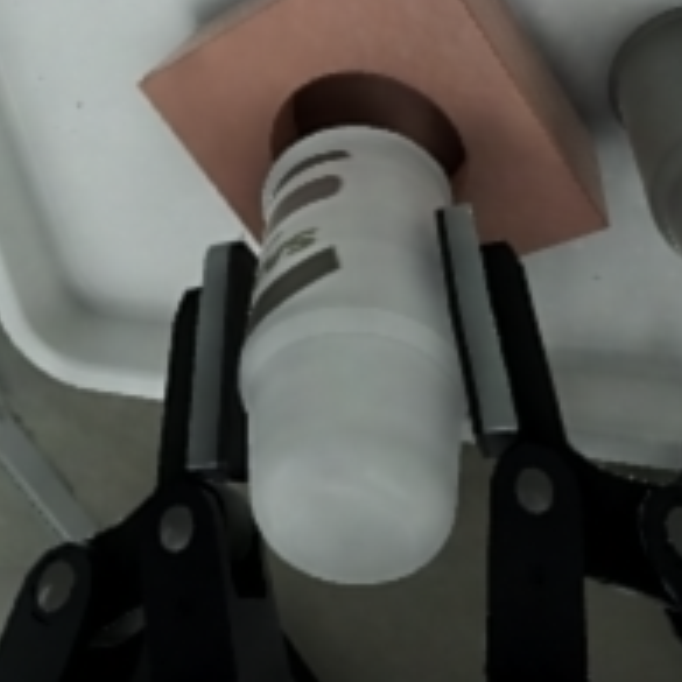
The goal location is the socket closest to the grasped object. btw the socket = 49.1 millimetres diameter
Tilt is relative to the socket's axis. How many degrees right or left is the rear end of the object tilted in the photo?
12° right.
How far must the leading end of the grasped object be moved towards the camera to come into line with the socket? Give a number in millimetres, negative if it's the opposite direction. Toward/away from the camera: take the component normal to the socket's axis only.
6.9
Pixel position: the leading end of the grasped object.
(356, 202)
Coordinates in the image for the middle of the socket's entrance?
(365, 161)
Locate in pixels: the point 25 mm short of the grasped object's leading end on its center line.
(355, 281)
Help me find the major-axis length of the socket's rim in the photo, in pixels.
204
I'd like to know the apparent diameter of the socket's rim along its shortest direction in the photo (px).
164
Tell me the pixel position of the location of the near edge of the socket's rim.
(394, 78)
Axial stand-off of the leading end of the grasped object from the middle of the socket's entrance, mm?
6.7 mm
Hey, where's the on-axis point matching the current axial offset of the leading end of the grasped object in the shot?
(359, 178)
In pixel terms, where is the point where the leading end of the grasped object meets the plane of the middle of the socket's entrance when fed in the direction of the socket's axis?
(362, 185)
